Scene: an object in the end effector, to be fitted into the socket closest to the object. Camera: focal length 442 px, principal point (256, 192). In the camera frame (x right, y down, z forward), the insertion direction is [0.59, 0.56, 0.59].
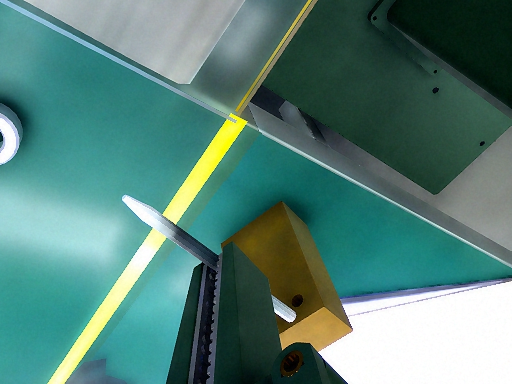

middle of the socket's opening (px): (297, 300)
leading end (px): (292, 317)
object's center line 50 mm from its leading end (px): (224, 269)
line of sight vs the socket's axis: 41 deg
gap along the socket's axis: 0.8 mm
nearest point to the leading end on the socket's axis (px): (296, 300)
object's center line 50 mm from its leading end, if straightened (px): (223, 267)
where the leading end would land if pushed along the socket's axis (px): (293, 317)
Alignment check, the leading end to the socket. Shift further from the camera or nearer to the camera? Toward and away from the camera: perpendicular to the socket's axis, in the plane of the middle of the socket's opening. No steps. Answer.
further
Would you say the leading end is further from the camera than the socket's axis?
no
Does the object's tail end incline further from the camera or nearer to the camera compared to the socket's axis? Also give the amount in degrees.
nearer, 1 deg
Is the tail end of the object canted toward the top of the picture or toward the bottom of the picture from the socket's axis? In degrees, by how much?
0 deg
